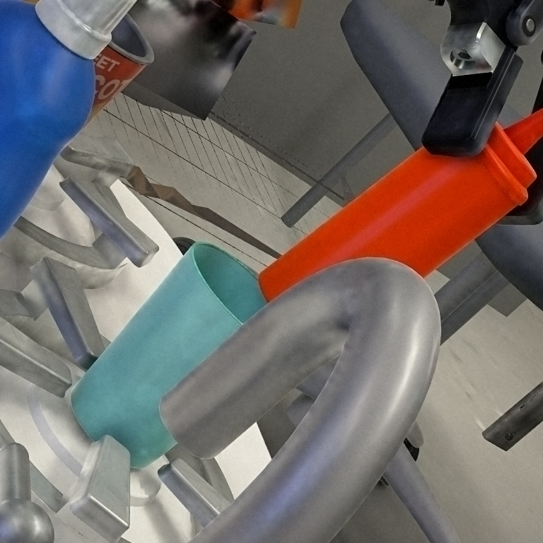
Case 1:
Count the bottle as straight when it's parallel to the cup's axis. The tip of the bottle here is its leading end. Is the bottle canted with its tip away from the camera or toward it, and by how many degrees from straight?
Tip toward the camera, 4°

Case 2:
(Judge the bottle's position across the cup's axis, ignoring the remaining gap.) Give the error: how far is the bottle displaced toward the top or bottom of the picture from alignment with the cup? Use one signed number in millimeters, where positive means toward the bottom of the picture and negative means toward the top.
+14.8 mm

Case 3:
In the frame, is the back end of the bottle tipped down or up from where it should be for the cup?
down

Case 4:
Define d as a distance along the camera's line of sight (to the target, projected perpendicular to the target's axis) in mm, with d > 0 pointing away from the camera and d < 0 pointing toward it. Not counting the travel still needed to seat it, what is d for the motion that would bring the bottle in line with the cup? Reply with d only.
-11.9

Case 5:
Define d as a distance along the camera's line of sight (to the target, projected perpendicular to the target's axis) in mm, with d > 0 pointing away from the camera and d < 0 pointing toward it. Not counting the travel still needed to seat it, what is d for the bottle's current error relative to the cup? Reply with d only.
11.9
